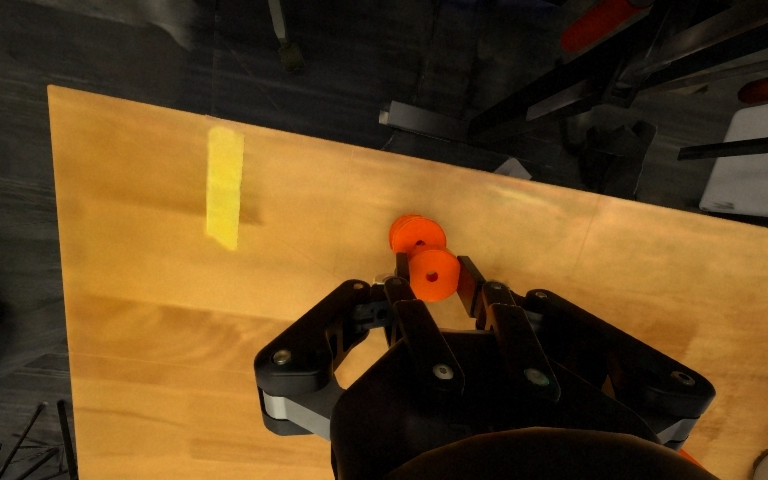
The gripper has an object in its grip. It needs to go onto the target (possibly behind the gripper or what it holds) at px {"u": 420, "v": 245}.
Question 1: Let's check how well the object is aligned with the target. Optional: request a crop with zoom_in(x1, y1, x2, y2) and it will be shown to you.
zoom_in(320, 200, 490, 370)
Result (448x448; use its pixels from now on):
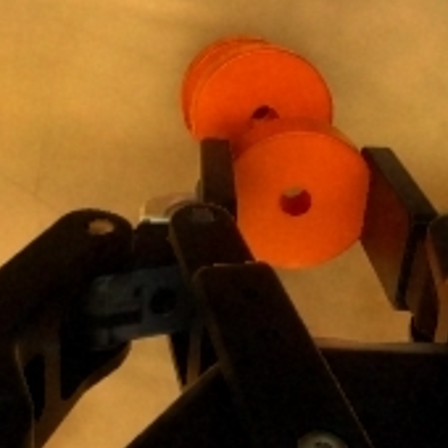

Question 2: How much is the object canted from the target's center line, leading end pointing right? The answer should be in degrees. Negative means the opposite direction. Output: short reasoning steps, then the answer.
Leading end at [291, 183]
10 mm back along its center line: [296, 202]
If it were straight, that would be at [301, 197]
The difference has a component of 3.9 px left
At about 4.18 px/mm, that's 3.9 / 4.18 = 0.9 mm
Its back end leans asin(0.9 / 10) = 5° that way, so its leading end points right
Answer: +5

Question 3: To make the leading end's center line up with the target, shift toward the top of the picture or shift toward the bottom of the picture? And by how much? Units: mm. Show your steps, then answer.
Leading end at [291, 183], target at [264, 118]
Gap along the axis ≈ 10.4 mm
Pushed straight on, it lands at [282, 170]
Its miss has a component of 52.3 px toward the bottom of the picture
Scale that way ≈ 3.67 px/mm
Offset = 52.3 / 3.67 = 14.3 mm
Answer: 14.3 mm up

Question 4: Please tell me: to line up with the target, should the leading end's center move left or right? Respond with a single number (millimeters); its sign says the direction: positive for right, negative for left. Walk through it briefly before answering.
Leading end at [291, 183], target at [264, 118]
Gap along the axis ≈ 10.4 mm
Pushed straight on, it lands at [282, 170]
Its miss has a component of 19.4 px right
Scale that way ≈ 3.77 px/mm
Offset = 19.4 / 3.77 = 5.1 mm
Answer: -5.1

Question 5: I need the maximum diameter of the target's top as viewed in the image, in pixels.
142

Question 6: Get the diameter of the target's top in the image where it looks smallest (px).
134

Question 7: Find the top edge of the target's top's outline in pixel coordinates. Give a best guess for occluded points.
[266, 47]

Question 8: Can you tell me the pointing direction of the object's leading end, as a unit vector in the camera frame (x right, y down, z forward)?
[0.03, -0.35, 0.94]

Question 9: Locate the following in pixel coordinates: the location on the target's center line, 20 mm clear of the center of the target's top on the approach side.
[281, 138]

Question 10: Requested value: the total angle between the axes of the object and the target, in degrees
9
